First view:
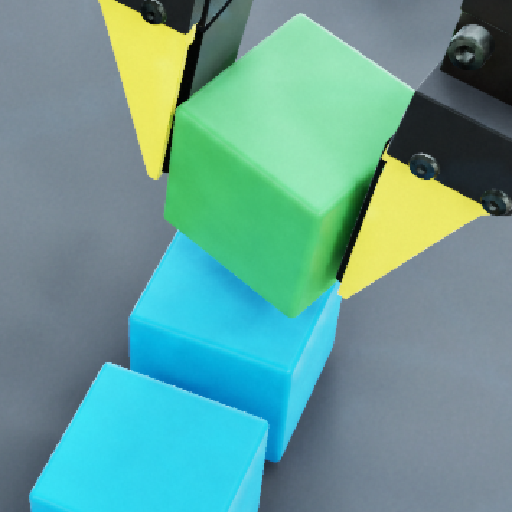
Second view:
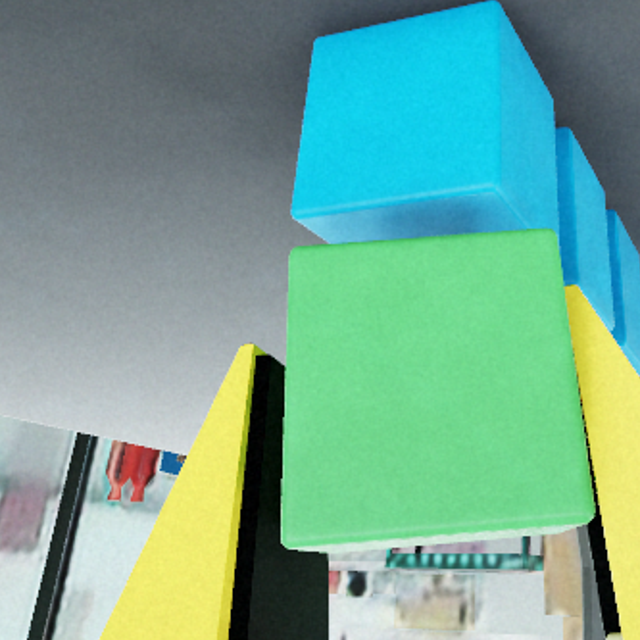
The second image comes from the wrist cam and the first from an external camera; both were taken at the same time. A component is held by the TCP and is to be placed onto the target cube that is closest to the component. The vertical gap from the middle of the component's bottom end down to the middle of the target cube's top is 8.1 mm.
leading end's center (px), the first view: (283,220)
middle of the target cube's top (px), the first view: (240,282)
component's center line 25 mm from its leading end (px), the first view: (304,127)
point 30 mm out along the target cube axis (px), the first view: (249,165)
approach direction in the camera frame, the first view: [0.10, 0.58, 0.81]
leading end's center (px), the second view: (428,275)
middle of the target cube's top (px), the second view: (432,243)
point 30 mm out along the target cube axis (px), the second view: (423,472)
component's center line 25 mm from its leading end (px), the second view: (441,491)
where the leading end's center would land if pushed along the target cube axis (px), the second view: (431,215)
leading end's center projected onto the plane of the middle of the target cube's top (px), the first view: (280,250)
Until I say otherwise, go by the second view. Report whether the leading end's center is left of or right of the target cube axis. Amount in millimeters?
left, 0.4 mm
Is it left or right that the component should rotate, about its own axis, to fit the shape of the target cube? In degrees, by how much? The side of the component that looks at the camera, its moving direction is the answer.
left, 20°
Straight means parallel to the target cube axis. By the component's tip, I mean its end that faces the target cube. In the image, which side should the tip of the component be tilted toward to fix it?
Right
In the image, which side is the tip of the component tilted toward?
Left
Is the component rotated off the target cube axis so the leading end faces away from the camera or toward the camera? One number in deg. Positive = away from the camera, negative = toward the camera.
-1
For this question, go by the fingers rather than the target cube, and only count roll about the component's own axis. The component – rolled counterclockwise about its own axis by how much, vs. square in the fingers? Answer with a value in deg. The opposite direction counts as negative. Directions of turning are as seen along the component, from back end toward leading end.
-12
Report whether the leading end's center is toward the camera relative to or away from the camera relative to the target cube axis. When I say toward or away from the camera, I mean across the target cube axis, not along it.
toward
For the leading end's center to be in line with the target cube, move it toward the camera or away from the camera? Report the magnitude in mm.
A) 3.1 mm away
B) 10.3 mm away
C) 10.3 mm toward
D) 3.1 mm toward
B
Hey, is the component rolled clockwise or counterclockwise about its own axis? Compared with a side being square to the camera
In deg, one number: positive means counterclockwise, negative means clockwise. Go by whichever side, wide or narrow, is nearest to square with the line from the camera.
+1
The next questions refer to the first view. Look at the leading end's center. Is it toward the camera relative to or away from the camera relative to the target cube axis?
away
